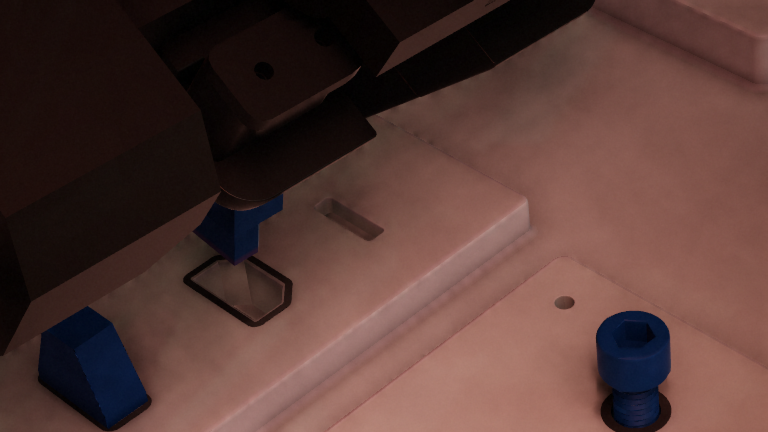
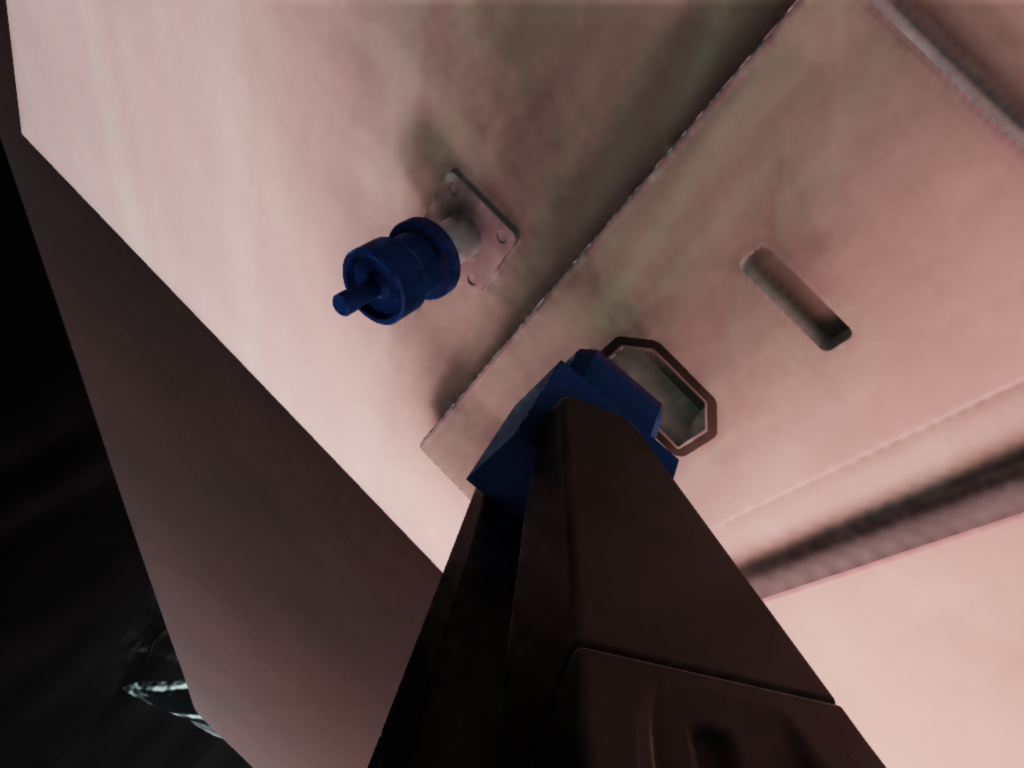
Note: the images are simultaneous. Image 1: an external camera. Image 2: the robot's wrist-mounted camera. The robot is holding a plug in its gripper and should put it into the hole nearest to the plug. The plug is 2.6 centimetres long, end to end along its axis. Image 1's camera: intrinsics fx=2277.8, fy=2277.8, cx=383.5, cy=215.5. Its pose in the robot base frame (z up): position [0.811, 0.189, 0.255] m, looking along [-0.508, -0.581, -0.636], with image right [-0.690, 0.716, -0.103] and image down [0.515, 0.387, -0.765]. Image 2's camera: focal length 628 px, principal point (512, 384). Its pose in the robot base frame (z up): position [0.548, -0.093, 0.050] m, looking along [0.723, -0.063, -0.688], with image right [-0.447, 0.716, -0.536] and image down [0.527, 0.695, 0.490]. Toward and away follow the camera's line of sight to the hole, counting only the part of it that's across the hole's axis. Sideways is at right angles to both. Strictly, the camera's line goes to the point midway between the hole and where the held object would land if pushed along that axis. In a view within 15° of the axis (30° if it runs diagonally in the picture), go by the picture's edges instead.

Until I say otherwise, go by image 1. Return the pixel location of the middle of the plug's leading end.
(222, 233)
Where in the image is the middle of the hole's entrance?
(243, 285)
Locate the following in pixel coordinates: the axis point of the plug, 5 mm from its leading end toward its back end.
(222, 214)
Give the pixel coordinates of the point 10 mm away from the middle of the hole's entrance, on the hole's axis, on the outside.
(236, 246)
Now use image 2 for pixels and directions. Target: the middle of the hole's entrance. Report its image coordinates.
(657, 392)
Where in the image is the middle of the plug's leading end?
(613, 391)
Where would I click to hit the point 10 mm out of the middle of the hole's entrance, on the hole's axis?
(633, 425)
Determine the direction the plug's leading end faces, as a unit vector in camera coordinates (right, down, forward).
[0.39, -0.55, 0.74]
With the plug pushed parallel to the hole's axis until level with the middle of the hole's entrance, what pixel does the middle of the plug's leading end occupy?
(637, 363)
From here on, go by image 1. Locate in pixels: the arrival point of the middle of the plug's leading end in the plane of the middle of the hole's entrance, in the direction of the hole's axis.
(228, 269)
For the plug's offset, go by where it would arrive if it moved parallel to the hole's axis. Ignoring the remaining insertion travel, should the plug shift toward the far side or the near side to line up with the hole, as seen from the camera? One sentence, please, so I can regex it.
It should shift toward the near side.
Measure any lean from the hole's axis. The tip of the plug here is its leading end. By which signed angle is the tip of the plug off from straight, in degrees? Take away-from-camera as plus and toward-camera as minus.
+4.9°
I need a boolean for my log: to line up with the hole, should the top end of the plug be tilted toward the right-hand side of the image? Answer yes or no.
no
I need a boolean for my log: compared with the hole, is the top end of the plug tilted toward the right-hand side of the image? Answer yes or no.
yes
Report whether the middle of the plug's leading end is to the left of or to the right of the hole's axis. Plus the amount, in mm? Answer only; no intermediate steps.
left, 2 mm
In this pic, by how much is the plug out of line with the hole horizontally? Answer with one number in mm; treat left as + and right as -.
+2 mm
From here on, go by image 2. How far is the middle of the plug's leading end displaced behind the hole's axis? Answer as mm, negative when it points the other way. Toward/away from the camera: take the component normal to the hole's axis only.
-2
